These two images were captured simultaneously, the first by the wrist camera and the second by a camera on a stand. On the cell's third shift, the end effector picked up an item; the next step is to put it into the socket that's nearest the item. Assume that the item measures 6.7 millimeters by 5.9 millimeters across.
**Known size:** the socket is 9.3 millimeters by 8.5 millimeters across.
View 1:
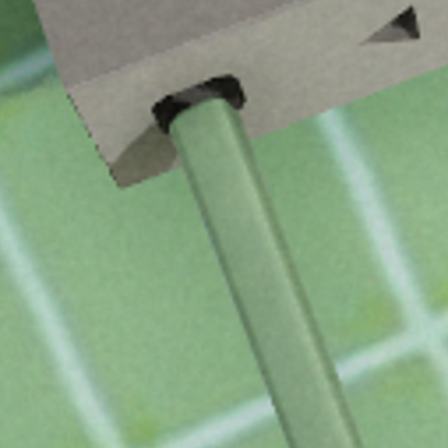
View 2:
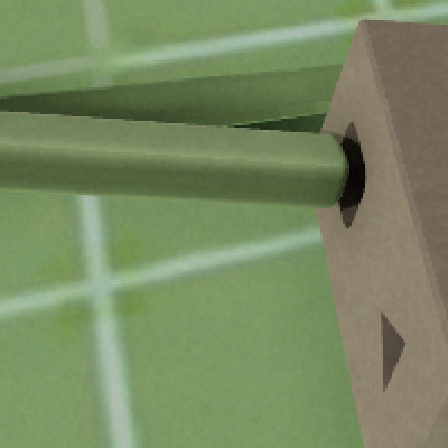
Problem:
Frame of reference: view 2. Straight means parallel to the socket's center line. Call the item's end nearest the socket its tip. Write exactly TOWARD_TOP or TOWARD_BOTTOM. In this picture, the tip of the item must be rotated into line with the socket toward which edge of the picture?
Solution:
TOWARD_TOP
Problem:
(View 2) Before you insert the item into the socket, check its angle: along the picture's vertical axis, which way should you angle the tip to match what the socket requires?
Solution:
Up
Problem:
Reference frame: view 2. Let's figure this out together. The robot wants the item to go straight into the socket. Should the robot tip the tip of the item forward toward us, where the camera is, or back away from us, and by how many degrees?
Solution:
Forward toward us, 2.8 degrees.
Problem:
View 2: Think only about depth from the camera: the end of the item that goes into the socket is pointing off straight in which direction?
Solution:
Away from the camera
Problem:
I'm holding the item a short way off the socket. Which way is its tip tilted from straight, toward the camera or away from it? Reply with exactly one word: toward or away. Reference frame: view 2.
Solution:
away
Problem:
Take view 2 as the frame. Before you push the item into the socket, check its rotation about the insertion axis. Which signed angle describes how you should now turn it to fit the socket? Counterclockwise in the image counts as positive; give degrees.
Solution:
-13.0°
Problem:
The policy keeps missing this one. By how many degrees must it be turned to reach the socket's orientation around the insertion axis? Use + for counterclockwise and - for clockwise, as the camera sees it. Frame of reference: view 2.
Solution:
-13.0°
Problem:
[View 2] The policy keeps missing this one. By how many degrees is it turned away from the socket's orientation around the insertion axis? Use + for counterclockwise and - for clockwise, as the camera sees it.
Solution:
13.0°
